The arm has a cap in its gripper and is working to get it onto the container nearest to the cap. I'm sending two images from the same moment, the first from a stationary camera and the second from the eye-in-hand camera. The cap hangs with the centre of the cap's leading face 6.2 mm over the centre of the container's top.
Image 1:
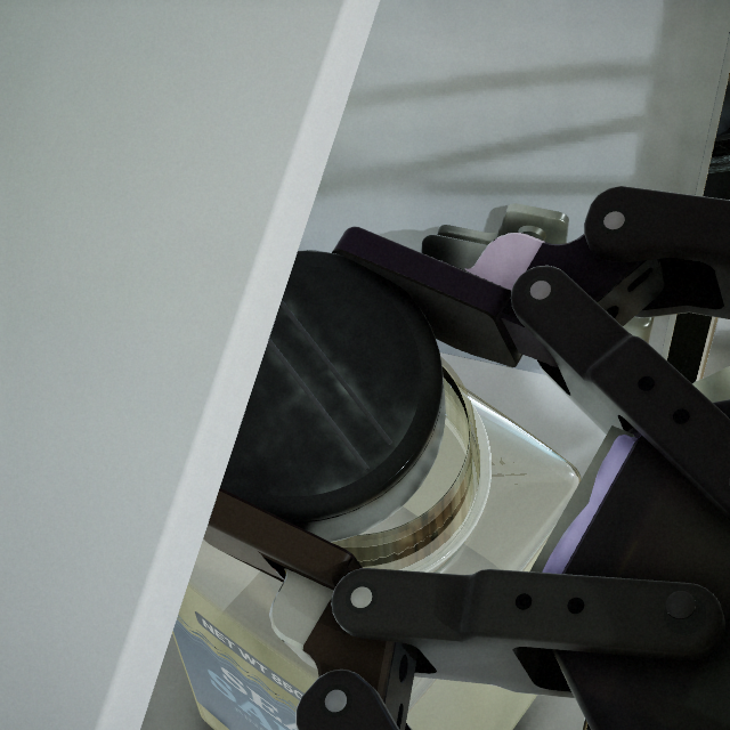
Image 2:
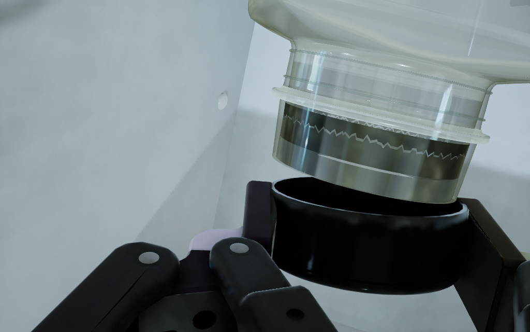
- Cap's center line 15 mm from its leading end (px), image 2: (360, 245)
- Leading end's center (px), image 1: (308, 413)
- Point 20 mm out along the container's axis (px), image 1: (351, 383)
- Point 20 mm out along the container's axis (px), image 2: (344, 246)
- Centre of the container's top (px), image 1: (355, 430)
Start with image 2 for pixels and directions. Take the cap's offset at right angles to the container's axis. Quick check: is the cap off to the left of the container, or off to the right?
It's off to the right.
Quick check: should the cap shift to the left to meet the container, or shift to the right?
It should shift to the left.
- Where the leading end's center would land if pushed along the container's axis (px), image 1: (310, 427)
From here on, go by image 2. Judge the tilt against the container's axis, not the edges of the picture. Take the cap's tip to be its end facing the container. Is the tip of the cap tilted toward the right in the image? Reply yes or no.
no
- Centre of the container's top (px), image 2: (362, 174)
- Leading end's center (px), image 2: (366, 193)
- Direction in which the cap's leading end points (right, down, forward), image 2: [0.08, -0.99, -0.14]
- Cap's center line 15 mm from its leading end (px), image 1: (300, 386)
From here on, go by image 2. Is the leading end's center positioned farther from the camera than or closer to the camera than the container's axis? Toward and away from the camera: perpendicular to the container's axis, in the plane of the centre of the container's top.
Farther
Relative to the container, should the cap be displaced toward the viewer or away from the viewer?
Toward the viewer
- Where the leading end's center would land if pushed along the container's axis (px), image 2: (371, 172)
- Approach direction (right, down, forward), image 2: [0.21, -0.96, -0.17]
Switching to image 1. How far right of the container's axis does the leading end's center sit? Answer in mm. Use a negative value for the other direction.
-9.0
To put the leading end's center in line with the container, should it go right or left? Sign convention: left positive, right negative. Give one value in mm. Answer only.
-9.0
